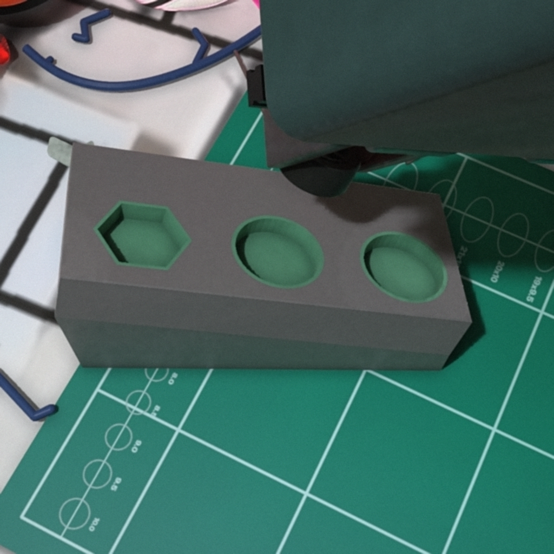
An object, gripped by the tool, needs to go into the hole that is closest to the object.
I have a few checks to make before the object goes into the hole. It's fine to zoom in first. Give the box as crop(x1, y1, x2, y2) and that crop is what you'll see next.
crop(170, 80, 430, 340)
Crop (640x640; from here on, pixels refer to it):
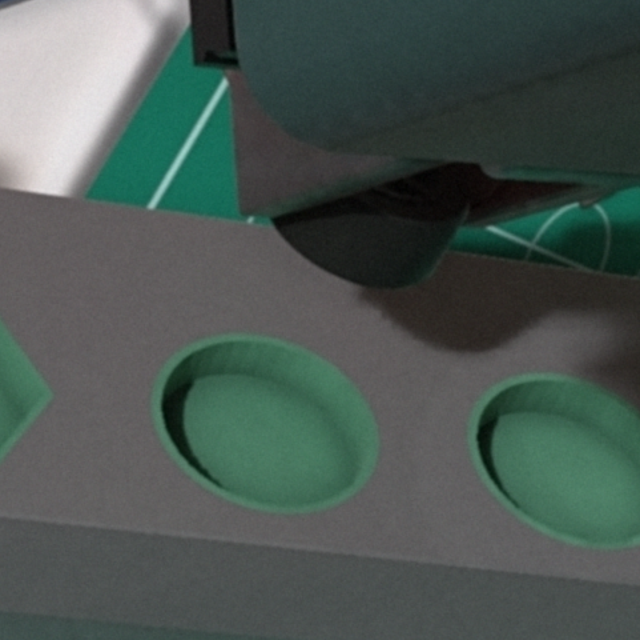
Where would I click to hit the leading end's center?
(347, 228)
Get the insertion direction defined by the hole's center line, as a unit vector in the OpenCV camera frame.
[-0.26, 0.63, 0.73]
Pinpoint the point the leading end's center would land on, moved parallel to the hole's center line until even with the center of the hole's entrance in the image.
(282, 389)
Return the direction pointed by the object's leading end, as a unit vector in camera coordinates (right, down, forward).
[-0.40, 0.69, 0.60]
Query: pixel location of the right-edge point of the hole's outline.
(366, 461)
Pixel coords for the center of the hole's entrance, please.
(266, 421)
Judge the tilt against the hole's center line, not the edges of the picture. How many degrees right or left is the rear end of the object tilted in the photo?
6.2° right.
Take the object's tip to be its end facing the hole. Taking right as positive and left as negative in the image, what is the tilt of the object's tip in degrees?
-6.2°
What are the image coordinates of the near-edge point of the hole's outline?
(236, 495)
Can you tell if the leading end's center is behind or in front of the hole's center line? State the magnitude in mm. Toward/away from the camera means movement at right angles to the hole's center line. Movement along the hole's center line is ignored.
6.6 mm behind
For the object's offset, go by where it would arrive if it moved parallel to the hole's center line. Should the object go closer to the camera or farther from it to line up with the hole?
Closer
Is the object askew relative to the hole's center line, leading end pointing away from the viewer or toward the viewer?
Toward
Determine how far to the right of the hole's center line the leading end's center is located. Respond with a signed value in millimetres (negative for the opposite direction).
0.5
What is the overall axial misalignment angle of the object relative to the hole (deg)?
11.5
